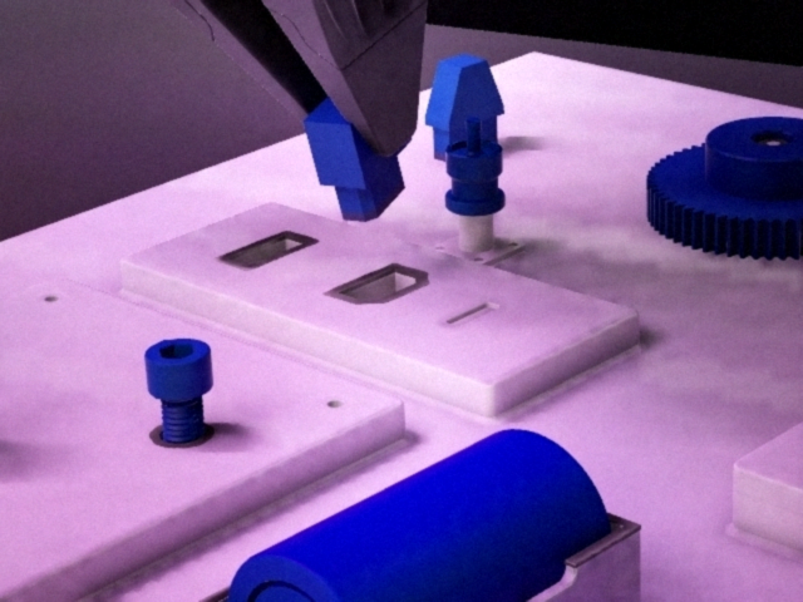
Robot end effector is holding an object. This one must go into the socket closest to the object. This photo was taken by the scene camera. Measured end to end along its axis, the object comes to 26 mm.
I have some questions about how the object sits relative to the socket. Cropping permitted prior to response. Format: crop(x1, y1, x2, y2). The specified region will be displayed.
crop(300, 40, 610, 350)
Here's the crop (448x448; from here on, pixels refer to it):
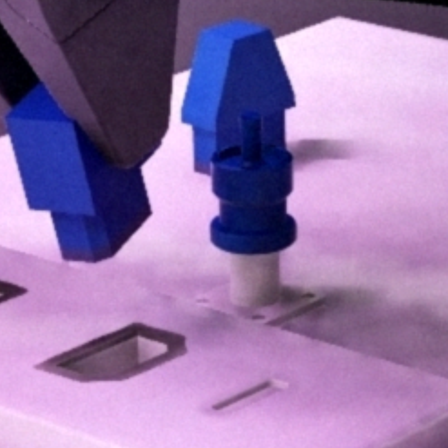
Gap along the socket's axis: 19.5 mm
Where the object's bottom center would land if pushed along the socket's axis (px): (116, 350)

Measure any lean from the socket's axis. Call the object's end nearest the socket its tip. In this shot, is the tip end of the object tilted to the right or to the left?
It's tilted to the right.

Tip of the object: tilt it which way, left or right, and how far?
10° to the left

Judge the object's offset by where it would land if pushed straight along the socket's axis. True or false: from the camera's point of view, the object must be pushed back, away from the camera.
False
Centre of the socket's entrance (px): (119, 354)
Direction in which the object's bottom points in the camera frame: [0.21, 0.82, 0.53]
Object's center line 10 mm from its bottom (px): (96, 177)
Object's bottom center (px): (110, 233)

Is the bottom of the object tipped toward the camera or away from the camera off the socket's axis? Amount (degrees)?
10 degrees away

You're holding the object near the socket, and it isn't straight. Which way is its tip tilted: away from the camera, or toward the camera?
away
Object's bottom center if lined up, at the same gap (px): (113, 237)
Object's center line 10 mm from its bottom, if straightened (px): (107, 171)
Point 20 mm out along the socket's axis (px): (113, 234)
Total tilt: 14 degrees
